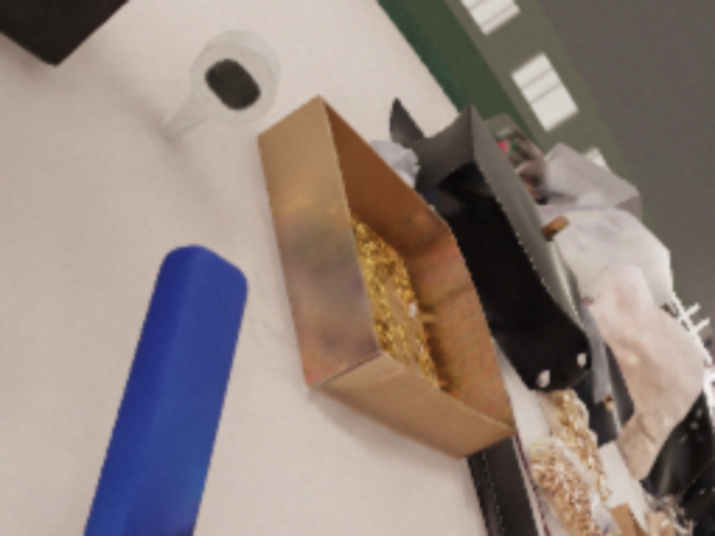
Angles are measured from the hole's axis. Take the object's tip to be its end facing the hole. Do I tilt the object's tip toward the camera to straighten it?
No.
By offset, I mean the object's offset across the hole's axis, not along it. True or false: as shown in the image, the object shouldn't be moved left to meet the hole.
False
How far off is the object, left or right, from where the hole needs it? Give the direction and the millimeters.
9 mm right
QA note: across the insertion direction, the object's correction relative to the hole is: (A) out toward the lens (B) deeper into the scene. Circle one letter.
B
